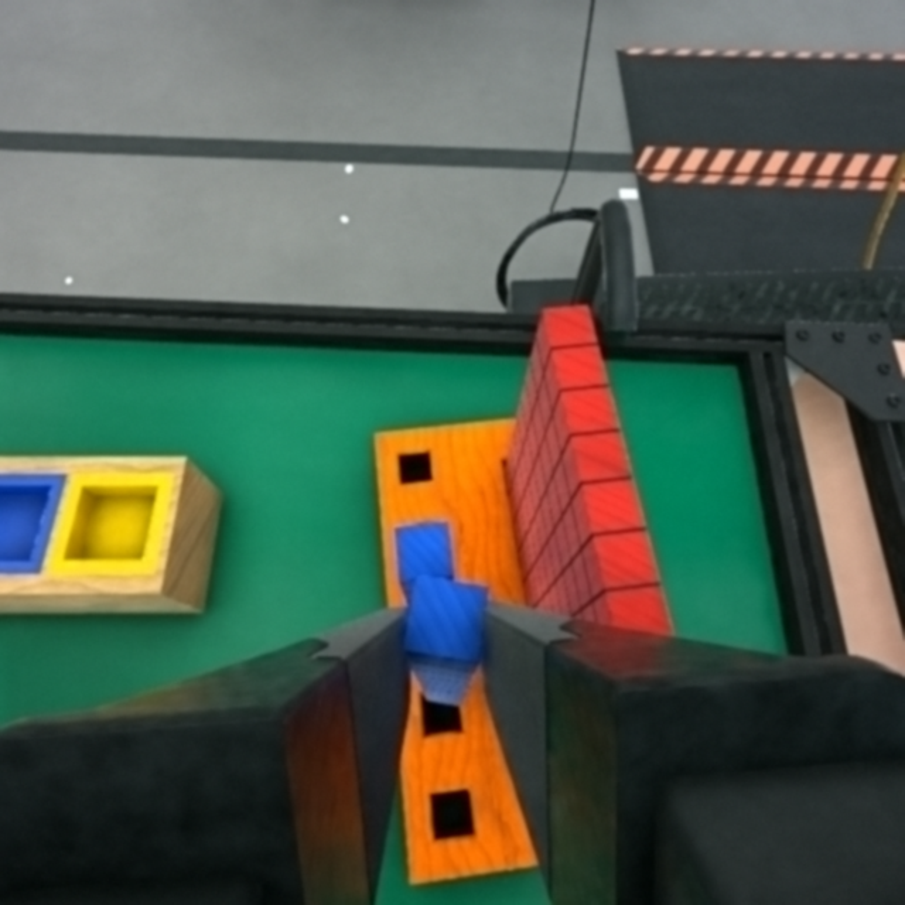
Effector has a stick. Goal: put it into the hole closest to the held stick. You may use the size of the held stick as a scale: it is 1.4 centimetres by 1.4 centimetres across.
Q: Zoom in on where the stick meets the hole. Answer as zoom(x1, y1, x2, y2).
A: zoom(350, 580, 520, 750)
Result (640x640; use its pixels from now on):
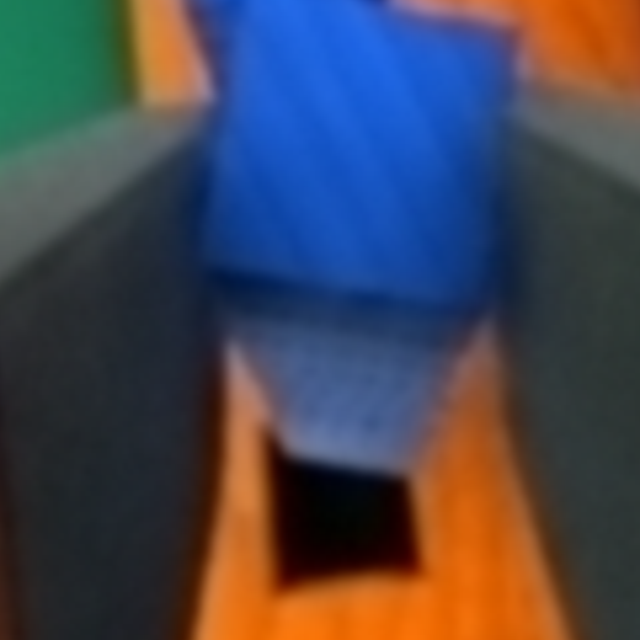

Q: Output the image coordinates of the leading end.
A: (362, 393)

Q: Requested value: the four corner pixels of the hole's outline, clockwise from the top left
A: (258, 427), (407, 407), (427, 572), (274, 593)

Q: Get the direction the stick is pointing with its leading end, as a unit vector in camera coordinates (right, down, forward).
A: [-0.01, 0.44, 0.90]

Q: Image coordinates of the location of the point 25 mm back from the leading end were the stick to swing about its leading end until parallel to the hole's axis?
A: (362, 380)

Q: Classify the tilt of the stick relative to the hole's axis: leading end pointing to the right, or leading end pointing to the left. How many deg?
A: 0°

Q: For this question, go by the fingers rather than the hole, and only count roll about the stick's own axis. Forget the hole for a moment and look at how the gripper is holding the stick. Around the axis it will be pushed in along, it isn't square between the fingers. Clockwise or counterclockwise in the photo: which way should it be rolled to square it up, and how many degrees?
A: counterclockwise, 13 degrees

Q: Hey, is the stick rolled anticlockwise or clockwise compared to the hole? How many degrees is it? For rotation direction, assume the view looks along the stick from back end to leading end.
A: 16° clockwise

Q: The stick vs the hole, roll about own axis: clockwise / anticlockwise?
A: Clockwise

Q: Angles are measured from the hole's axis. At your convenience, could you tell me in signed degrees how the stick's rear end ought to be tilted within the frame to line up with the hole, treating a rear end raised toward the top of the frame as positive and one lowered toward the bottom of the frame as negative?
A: -2°

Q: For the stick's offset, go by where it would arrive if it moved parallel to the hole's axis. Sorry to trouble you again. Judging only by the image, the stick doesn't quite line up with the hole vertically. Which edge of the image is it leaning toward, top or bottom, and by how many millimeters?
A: Top, 10.0 mm

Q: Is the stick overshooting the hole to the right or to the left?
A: right

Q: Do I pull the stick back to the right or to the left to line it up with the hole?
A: left
